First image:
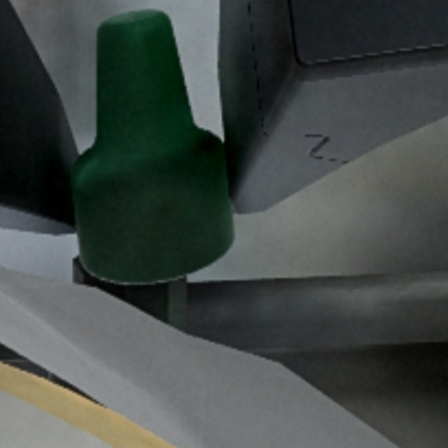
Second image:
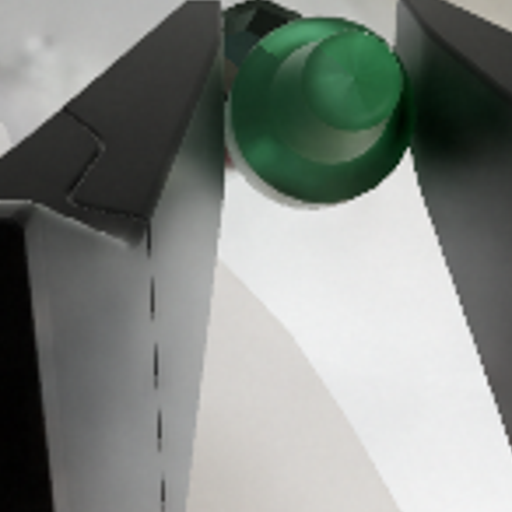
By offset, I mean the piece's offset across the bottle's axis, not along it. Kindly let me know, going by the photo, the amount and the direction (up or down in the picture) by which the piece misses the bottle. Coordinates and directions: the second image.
Down, 8.8 mm

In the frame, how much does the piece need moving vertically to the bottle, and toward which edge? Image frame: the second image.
8.8 mm, toward the top edge

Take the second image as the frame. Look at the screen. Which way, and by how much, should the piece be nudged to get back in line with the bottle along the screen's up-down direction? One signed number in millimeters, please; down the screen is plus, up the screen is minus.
-8.8 mm

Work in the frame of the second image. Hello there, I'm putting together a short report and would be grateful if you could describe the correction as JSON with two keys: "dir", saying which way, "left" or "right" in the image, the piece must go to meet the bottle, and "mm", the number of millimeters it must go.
{"dir": "left", "mm": 4.9}

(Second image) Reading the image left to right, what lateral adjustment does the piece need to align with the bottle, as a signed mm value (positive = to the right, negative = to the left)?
-4.9 mm

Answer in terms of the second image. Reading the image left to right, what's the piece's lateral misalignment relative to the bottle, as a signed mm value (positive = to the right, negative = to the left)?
+4.9 mm

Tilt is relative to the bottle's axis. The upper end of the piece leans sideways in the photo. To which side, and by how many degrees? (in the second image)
Left, 9°

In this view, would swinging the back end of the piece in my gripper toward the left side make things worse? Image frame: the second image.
Yes

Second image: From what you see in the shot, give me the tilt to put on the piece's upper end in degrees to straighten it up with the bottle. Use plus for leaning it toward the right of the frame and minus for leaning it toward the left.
9°

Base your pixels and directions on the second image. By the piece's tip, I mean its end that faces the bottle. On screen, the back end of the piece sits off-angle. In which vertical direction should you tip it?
Up

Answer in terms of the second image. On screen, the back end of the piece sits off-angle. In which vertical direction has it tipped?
Down
